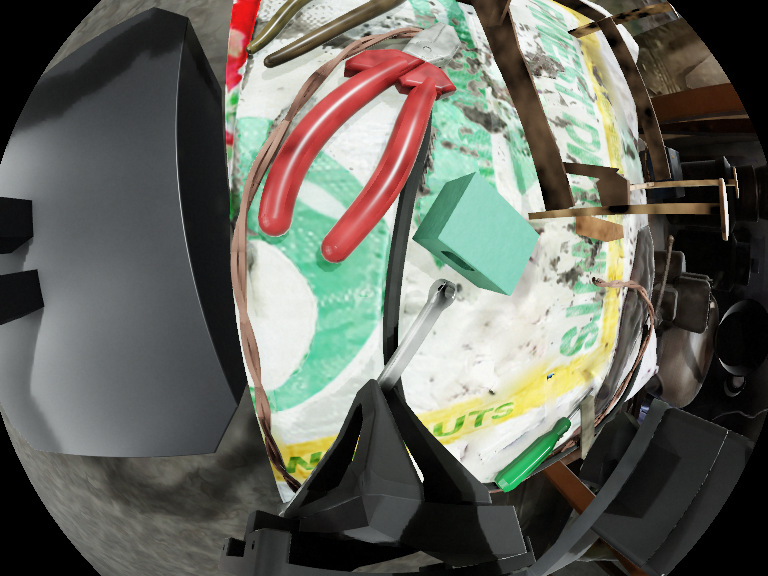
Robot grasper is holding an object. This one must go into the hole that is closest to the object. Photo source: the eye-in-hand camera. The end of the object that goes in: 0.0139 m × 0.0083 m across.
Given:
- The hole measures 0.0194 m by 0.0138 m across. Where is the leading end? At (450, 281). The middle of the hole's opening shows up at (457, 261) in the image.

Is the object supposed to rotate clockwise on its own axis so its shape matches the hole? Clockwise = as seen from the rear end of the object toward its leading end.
no
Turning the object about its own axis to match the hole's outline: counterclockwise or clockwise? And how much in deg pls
12.6 degrees counterclockwise
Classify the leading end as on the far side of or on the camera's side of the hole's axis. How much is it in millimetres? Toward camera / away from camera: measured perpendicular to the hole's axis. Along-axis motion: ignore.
Can't tell exactly from this view: somewhere between 12 mm to the camera's side and 2 mm to the camera's side. A closer look or another angle would help.
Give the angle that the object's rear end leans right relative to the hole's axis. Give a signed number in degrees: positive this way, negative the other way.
-1.1
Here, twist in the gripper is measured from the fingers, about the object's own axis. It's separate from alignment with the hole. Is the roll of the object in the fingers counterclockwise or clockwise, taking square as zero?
clockwise
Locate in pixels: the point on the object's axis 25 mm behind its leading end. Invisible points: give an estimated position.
(424, 323)
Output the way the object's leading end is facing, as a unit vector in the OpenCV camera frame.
[0.53, -0.85, -0.02]
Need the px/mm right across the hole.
1.8
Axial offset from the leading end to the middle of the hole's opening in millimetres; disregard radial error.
13 mm
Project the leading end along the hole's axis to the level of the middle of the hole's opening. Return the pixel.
(462, 259)
